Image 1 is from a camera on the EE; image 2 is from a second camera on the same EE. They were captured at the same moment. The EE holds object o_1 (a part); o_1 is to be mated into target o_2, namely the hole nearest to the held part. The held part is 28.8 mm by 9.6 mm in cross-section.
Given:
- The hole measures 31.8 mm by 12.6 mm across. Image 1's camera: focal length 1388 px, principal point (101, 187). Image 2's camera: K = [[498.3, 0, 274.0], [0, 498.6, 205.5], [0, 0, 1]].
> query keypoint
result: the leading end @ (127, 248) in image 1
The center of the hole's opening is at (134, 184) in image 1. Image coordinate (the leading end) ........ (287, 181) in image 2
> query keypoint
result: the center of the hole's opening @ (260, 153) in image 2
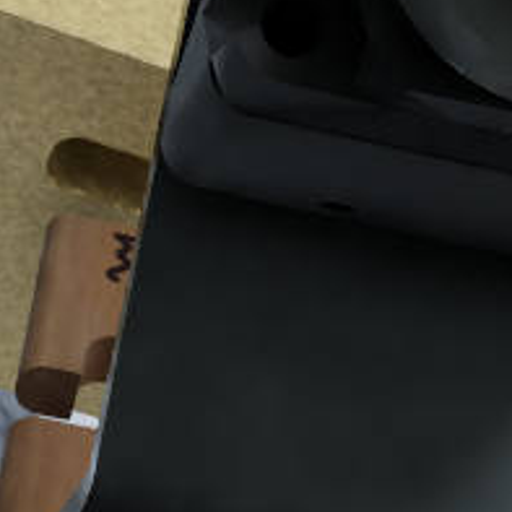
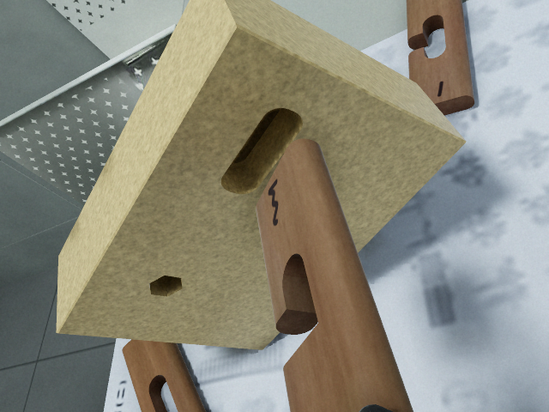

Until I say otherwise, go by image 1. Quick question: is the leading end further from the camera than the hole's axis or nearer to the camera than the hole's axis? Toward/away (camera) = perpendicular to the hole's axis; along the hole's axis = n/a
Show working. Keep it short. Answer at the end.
Image 1: leading end at (127, 248), hole at (134, 184)
Image 2: leading end at (287, 181), hole at (260, 153)
Let g be the gap along the axis, d the offset away from image 1's camera, and s the offset to the right in image 1
s ≈ 0.2 mm
In image 1 it looks 11.0 mm out along the axis: 0.66 g + 0.75 d = 11.0
In image 2 it looks 4.0 mm across the axis (right is positive): 0.83 d + 0.55 s = 4.0
Solving: g = 11.3 mm, d = 4.7 mm
Final answer: further
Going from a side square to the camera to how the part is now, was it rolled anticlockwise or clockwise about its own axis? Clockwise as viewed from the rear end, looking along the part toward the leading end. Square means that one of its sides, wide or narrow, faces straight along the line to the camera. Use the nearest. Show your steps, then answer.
Across its leading end, its midline runs from (45, 231) to (209, 266)
Square to the camera, that would run from (44, 239) to (211, 257)
So it's rolled about 7° clockwise
Final answer: clockwise
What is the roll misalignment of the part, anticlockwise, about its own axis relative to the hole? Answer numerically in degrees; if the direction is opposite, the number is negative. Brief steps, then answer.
Across its leading end, its midline runs from (45, 231) to (209, 266)
Matched to the hole, that would run from (48, 220) to (205, 276)
So it's rolled about 9° anticlockwise
Final answer: 9
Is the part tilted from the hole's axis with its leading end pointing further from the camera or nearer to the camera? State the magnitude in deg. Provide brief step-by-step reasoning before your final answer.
If it were straight, the part would be seen about 44° from end-on
It's seen about 36° from end-on
Its rear end leans 44 - 36 = 8° nearer to the camera, so its leading end points further from the camera
Final answer: 8° further
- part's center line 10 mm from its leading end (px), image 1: (123, 284)
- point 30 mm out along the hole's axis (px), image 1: (119, 308)
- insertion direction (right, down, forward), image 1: [0.10, -0.66, 0.75]
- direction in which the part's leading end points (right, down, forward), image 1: [0.08, -0.55, 0.83]
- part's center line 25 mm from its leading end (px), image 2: (304, 248)
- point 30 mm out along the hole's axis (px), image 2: (291, 230)
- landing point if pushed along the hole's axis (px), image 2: (275, 154)
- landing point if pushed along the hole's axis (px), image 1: (133, 204)
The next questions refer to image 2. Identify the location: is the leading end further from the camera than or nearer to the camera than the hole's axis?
further
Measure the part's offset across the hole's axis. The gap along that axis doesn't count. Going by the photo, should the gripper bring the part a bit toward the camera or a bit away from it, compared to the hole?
A bit toward the camera, 2.5 mm.
